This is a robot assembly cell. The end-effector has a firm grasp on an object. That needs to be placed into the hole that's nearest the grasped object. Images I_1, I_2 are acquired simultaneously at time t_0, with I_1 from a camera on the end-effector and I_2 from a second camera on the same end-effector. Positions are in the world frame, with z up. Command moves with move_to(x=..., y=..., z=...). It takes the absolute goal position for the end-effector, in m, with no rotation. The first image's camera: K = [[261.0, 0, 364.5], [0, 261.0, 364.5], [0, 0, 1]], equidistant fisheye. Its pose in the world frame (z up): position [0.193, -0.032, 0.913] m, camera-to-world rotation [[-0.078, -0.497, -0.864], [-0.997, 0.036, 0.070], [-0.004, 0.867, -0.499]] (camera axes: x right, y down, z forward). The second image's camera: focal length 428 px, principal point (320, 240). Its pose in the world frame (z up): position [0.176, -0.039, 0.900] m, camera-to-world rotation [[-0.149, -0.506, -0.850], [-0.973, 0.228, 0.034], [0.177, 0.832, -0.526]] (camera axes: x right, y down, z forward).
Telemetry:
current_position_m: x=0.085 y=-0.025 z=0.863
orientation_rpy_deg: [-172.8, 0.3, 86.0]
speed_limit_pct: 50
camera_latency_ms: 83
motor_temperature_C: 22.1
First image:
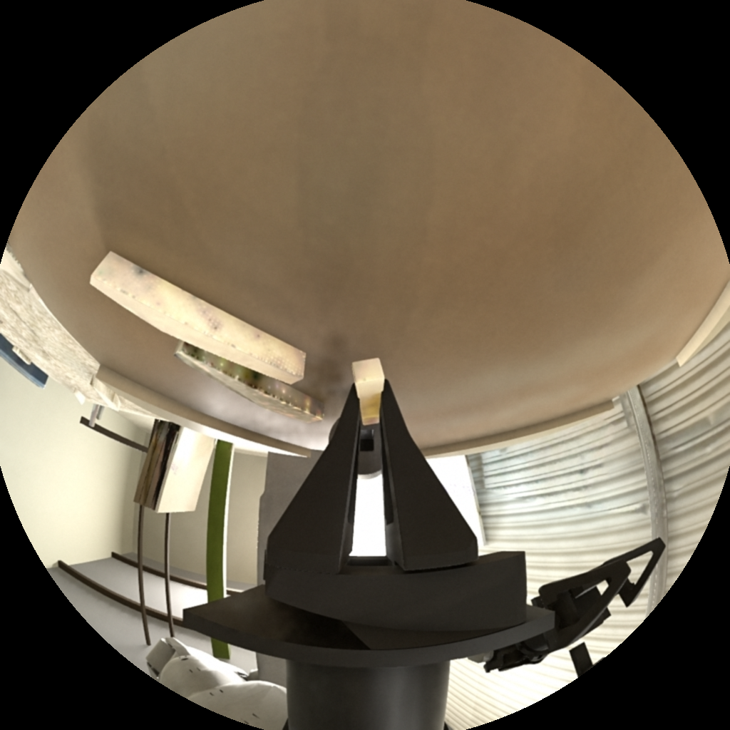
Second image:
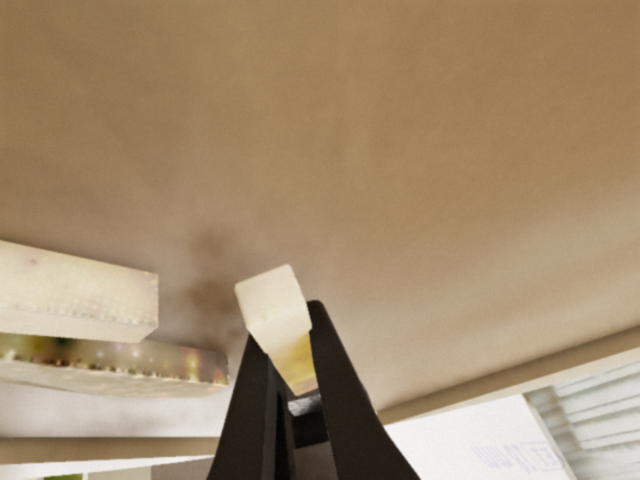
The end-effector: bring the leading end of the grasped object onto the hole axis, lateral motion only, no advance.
move_to(x=0.085, y=-0.021, z=0.871)
